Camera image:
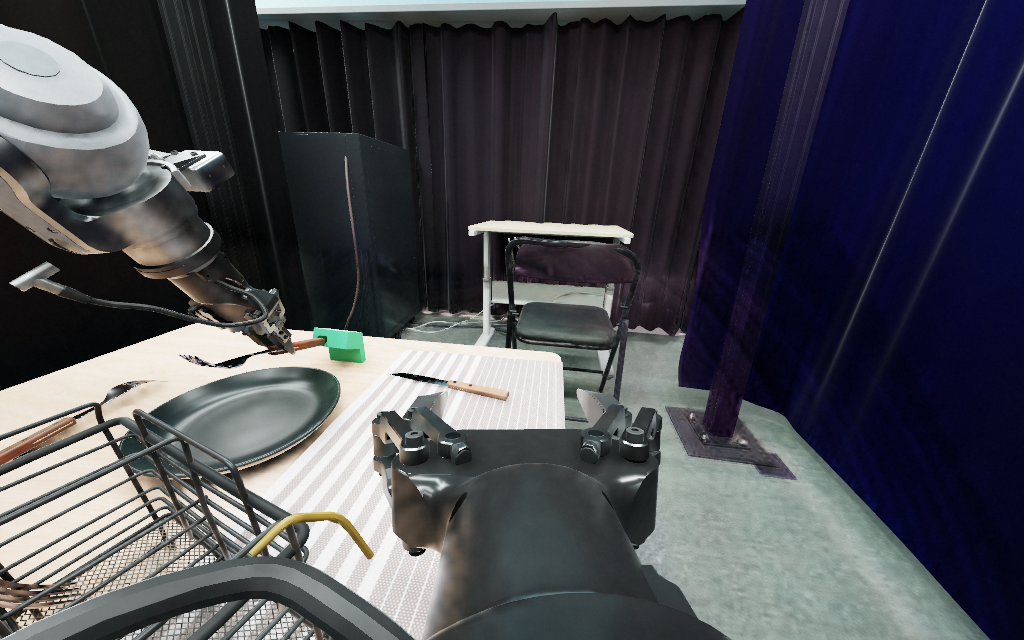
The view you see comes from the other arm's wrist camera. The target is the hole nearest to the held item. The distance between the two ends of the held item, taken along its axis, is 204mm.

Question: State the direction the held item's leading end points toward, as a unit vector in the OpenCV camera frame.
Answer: [0.08, -0.07, 0.99]
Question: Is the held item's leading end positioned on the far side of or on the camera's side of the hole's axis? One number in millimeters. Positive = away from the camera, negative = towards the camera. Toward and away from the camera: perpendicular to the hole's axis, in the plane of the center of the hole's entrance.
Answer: 1
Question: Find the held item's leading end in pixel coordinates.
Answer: [320, 341]
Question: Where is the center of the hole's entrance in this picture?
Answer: [322, 339]
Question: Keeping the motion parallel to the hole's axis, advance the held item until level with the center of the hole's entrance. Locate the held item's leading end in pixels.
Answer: [321, 341]
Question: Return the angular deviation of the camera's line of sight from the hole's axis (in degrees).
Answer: 36
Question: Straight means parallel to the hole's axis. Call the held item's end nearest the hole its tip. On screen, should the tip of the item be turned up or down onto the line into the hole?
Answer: down
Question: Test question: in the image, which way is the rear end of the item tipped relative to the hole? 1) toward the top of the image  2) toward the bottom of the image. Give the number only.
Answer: 2
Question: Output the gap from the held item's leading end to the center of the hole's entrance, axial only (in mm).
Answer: 3
